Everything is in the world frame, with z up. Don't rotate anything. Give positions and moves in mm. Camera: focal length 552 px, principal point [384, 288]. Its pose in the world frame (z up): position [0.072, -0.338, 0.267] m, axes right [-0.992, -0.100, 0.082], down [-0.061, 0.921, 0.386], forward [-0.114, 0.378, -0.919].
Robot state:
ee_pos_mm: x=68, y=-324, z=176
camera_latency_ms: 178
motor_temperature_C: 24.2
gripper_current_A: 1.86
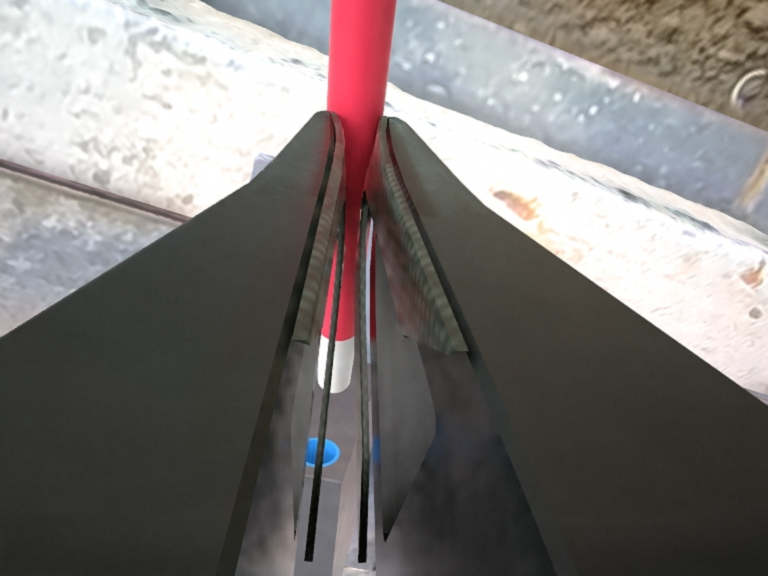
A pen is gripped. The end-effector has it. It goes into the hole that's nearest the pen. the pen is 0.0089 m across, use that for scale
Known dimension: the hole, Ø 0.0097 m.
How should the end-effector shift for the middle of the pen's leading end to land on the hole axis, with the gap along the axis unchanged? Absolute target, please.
x=70, y=-324, z=173

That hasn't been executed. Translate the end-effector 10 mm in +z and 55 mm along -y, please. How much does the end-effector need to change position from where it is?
x=0, y=-55, z=10
